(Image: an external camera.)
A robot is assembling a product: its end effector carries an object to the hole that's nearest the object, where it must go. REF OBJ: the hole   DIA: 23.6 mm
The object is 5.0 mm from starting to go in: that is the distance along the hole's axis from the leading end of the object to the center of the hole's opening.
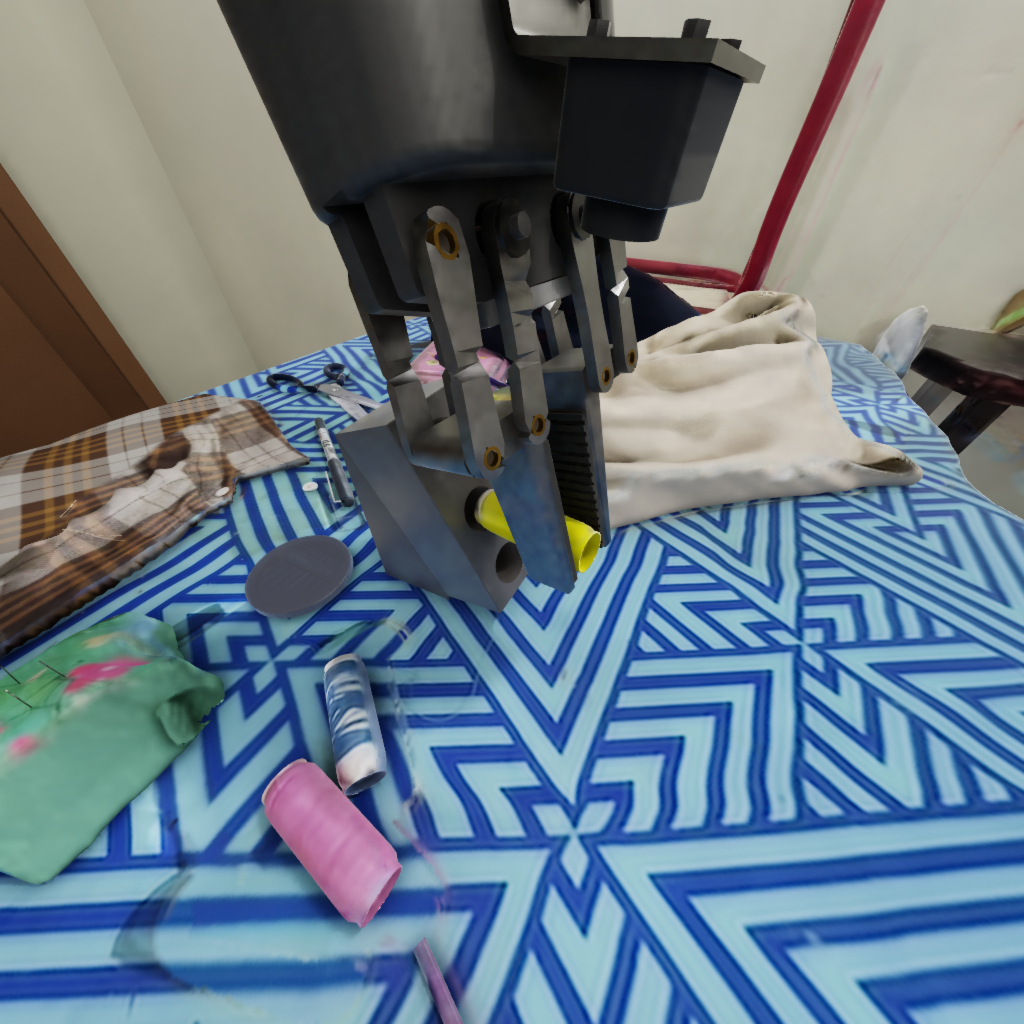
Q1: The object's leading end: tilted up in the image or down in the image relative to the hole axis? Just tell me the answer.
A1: up

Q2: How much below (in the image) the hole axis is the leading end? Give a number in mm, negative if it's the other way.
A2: -1.6

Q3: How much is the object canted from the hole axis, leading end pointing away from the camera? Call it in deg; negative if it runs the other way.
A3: -6.2

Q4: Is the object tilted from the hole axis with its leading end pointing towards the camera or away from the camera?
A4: towards

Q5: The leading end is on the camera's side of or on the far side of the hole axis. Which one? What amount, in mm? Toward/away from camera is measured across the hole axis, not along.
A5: 1.2 mm to the camera's side
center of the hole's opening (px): (481, 509)
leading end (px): (487, 506)
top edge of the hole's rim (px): (483, 486)
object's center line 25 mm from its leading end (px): (527, 524)
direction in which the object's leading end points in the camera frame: [-0.77, -0.34, 0.54]
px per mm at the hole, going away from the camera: 1.4
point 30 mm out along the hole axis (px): (528, 512)
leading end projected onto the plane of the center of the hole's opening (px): (480, 506)
